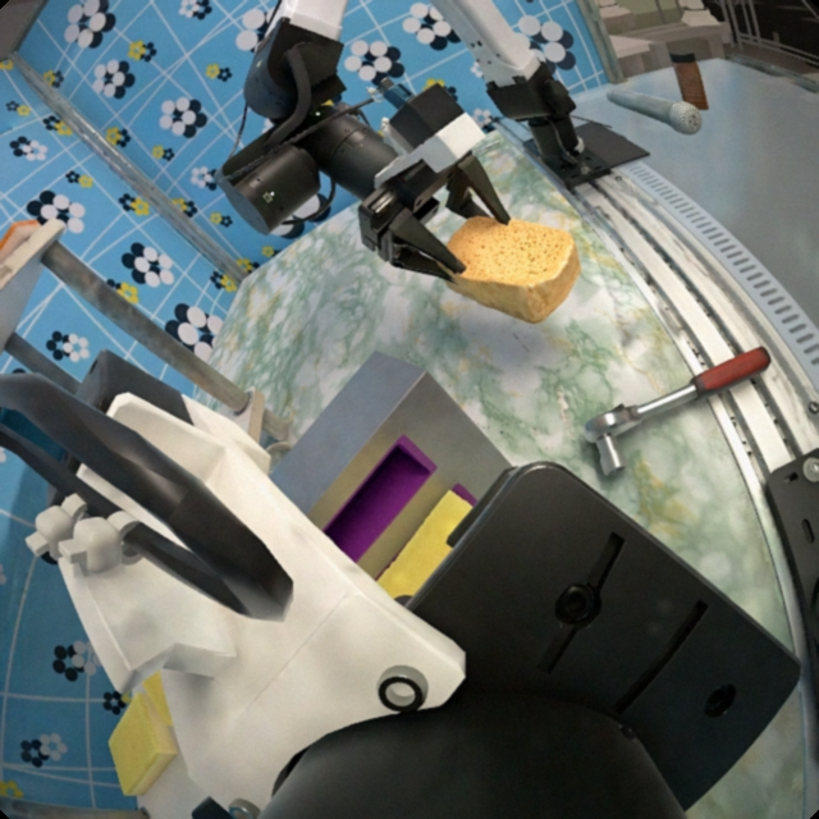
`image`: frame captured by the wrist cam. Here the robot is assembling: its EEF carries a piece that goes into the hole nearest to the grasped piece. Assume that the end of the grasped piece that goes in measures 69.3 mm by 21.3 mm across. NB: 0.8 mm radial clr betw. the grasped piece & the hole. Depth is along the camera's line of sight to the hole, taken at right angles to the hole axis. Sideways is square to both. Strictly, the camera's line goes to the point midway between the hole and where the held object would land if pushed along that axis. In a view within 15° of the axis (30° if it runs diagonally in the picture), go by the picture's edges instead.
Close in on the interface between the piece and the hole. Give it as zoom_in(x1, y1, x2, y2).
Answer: zoom_in(300, 460, 540, 700)
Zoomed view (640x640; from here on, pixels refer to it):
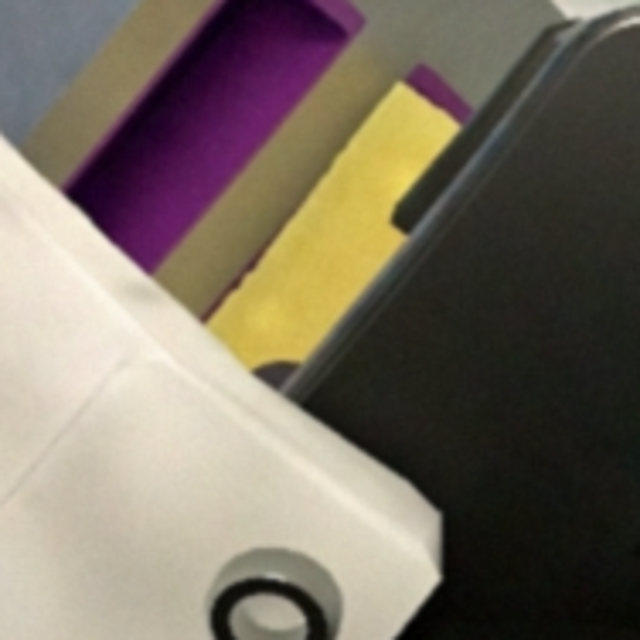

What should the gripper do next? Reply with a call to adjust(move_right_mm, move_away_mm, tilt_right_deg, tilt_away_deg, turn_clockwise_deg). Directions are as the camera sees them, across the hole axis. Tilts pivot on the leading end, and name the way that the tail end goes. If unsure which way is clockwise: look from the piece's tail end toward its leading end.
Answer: adjust(0.0, 2.2, 1, 2, 3)
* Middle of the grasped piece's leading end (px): (312, 256)
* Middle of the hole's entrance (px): (316, 260)
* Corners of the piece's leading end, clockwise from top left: (397, 78), (467, 128), (236, 408), (153, 378)
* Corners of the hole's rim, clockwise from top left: (409, 80), (475, 135), (231, 415), (146, 382)
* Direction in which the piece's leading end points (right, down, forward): [-0.44, -0.26, 0.86]
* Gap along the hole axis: 0.7 mm
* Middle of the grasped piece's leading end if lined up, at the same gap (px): (318, 262)
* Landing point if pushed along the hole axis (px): (310, 254)
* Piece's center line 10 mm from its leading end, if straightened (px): (341, 289)
